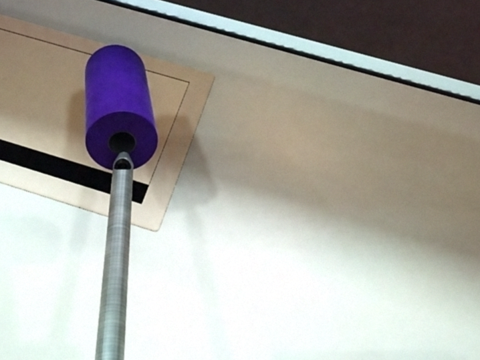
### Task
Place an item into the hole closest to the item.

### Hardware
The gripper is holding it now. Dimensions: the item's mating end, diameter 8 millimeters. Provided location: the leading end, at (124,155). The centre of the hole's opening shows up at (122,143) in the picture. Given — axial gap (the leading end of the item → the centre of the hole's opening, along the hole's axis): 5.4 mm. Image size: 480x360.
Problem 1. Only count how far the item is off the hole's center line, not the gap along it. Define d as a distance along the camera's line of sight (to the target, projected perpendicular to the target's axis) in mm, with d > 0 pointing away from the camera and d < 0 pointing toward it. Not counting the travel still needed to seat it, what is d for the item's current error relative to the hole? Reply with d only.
2.3
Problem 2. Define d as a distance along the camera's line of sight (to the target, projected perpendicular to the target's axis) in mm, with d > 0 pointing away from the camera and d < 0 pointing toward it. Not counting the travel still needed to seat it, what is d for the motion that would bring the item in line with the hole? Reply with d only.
-2.3
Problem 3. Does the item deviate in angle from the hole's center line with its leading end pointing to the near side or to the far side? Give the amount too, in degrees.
0°
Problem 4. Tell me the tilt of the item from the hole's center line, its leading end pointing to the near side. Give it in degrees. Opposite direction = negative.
0
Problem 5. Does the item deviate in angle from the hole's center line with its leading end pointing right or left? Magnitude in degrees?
6° right
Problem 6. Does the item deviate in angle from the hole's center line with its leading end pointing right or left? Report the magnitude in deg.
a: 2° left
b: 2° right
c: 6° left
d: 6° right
d
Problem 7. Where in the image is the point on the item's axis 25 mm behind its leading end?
(120,198)
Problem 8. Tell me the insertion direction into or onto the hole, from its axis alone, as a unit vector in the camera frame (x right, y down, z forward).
[-0.10, -0.75, 0.65]
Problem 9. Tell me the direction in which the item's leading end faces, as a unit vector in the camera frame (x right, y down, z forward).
[0.00, -0.76, 0.65]
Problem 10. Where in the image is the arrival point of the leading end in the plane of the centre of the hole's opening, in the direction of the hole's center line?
(123,147)
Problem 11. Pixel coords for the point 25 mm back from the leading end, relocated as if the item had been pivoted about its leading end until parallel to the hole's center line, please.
(128,198)
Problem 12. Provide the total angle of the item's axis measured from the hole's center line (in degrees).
6
